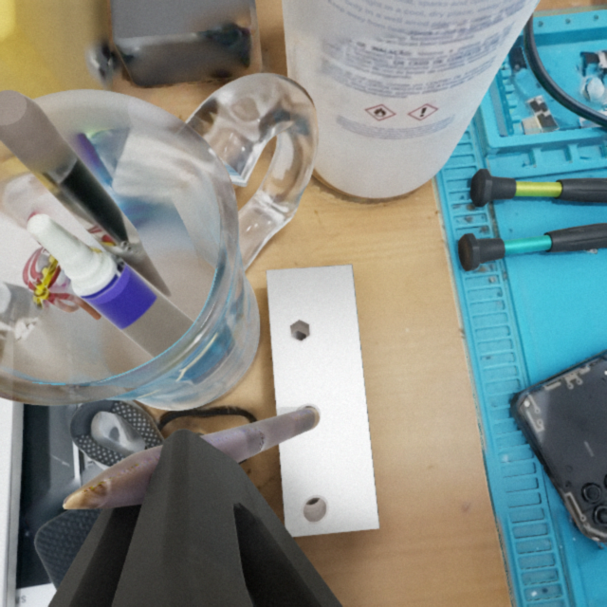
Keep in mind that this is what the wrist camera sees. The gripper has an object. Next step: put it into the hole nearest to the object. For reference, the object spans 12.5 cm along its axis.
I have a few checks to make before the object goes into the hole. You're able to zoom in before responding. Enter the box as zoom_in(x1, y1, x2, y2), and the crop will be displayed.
zoom_in(250, 360, 350, 460)
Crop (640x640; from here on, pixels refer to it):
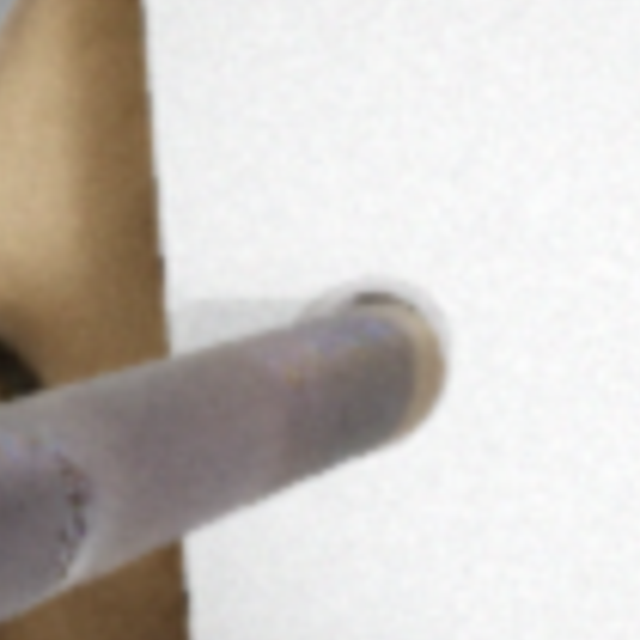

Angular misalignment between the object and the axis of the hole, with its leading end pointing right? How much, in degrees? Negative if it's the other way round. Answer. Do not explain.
15.1

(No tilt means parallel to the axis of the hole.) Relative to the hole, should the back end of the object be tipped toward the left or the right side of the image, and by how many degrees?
Toward the right side, 15.1 degrees

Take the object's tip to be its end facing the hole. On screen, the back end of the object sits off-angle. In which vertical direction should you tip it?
Up

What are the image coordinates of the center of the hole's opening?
(366, 366)

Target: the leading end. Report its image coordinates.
(382, 373)

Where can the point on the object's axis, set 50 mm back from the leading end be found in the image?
(101, 474)

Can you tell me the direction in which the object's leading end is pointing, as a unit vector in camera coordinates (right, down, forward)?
[0.23, 0.14, 0.96]

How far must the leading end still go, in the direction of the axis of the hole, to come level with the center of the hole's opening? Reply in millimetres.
Unclear from nearly end-on: roughly 6 to 27 mm. A side view would settle it.

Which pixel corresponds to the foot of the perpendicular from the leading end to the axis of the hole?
(379, 376)
